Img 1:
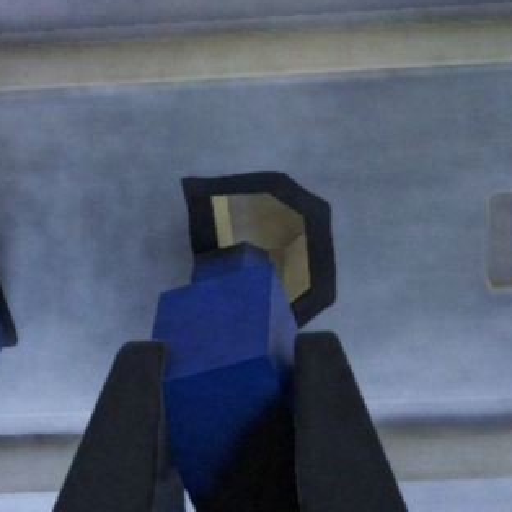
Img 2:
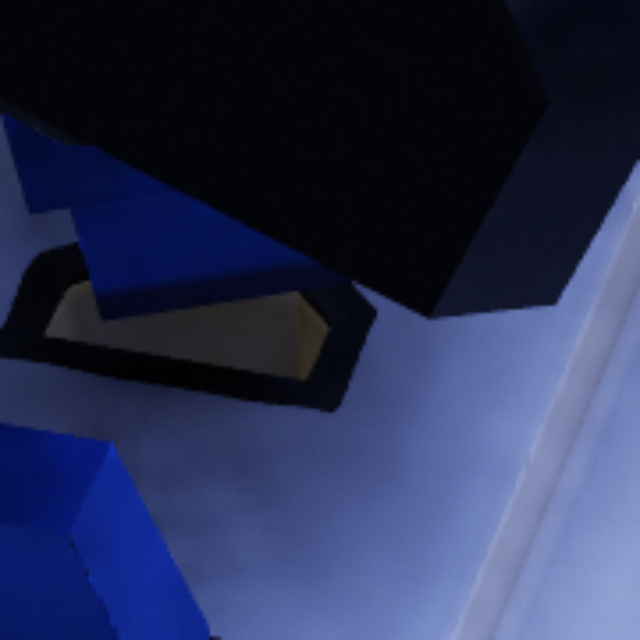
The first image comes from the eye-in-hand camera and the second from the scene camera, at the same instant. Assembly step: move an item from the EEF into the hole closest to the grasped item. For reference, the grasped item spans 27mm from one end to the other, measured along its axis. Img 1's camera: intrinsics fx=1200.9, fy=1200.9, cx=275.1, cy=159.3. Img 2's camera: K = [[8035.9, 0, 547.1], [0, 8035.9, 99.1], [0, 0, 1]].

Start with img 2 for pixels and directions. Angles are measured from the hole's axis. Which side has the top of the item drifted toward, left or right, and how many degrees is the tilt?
Left, 11°
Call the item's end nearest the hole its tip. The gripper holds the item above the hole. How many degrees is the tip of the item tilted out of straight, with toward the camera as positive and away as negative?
+5°
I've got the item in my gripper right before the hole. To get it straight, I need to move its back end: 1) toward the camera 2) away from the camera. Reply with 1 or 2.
1
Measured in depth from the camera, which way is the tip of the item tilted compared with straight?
Toward the camera
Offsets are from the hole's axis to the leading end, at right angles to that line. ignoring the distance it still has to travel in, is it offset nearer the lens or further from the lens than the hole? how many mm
nearer the lens, 2 mm
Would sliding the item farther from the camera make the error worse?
No
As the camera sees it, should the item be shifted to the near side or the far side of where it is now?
the far side
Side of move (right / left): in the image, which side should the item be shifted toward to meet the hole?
Left
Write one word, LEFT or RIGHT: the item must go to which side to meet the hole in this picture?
LEFT
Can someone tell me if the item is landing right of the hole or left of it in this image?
It's landing right of it.
